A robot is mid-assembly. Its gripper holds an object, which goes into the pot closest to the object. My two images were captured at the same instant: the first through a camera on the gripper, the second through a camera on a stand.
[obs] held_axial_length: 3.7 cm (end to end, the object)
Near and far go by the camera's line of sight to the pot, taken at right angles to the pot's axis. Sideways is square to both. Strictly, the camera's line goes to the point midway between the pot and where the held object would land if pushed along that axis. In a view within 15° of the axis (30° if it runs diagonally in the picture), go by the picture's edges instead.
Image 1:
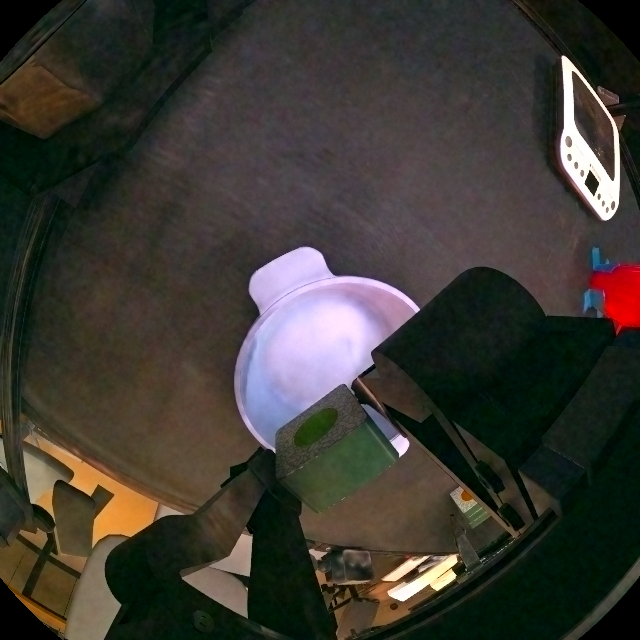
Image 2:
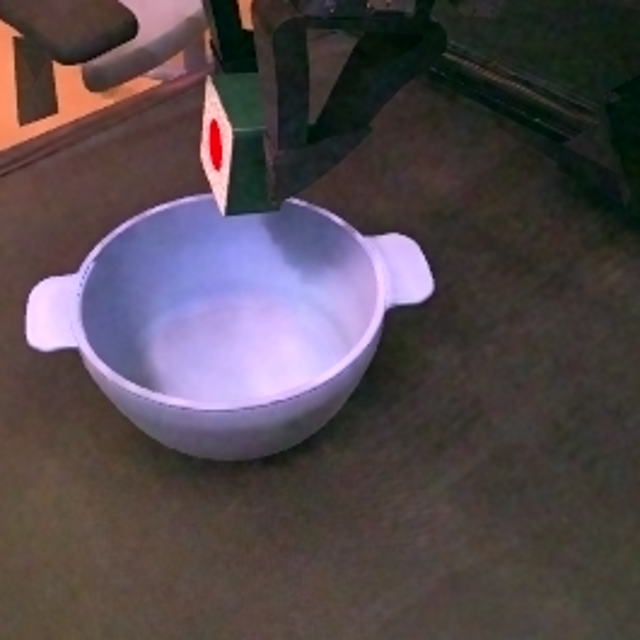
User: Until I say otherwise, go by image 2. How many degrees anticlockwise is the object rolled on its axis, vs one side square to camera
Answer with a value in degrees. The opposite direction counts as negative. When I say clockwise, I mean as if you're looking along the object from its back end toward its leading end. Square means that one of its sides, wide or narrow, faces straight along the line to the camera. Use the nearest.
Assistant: 19
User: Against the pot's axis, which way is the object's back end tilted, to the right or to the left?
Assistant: right
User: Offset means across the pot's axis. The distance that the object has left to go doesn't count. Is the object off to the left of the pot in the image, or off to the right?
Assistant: It's off to the right.
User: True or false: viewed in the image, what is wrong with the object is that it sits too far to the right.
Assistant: True
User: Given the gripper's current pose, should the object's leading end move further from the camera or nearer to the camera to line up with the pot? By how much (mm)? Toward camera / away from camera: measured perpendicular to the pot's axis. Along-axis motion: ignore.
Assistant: nearer, 17 mm
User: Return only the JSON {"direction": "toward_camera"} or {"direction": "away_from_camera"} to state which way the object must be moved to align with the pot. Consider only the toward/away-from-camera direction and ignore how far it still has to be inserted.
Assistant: {"direction": "toward_camera"}
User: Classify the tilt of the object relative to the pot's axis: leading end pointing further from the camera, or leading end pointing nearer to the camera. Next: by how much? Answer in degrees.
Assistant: further, 2 degrees
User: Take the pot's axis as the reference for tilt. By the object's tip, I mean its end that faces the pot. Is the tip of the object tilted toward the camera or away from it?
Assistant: away
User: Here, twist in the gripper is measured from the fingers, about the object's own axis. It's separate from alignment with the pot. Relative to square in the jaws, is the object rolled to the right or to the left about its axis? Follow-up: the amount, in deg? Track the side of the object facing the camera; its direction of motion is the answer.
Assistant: left, 3 degrees
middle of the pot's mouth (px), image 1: [344, 386]
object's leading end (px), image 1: [323, 424]
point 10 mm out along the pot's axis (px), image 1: [349, 395]
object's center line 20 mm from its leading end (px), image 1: [331, 446]
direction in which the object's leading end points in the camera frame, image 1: [-0.14, -0.09, 0.99]
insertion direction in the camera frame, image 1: [-0.17, -0.24, 0.95]
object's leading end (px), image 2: [239, 185]
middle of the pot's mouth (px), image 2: [226, 286]
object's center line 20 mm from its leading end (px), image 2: [244, 141]
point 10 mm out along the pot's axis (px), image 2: [224, 266]
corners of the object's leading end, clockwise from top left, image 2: [200, 159], [253, 155], [279, 214], [223, 219]
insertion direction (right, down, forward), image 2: [0.06, 0.73, 0.68]
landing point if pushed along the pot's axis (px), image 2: [244, 256]
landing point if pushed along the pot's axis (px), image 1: [311, 388]
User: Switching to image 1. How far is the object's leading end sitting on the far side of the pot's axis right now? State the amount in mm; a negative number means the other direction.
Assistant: -7
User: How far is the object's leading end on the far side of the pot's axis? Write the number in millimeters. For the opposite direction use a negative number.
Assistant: -7
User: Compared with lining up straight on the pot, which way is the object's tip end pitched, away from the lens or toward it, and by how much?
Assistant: Away from the lens, 9°
